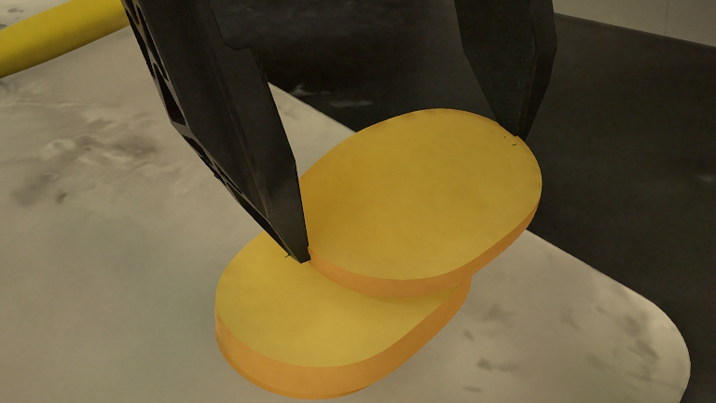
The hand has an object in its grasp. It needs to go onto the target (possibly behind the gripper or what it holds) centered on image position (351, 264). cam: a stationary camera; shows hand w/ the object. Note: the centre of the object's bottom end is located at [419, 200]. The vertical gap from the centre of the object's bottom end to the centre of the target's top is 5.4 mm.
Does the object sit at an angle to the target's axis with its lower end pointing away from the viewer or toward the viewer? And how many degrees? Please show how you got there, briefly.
If it were straight, the object would be seen about 43° from end-on
It's seen about 43° from end-on
Its upper end leans 43 - 43 = 0°
=> 0°

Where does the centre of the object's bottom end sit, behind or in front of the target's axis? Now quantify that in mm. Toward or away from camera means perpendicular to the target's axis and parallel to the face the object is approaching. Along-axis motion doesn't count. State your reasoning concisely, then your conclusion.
Lower end at [419, 200], target at [351, 264]
Gap along the axis ≈ 5.4 mm
Pushed straight on, it lands at [417, 213]
Its miss has a component of 56.9 px away from the viewer
Scale that way ≈ 2.93 px/mm
Offset = 56.9 / 2.93 = 19.4 mm
=> 19.4 mm behind
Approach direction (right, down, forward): [-0.02, 0.67, 0.74]
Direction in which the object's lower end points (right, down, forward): [-0.04, 0.67, 0.74]
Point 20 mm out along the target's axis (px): [352, 213]
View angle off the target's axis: 36°
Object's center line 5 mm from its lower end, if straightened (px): [421, 187]
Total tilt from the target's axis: 1°
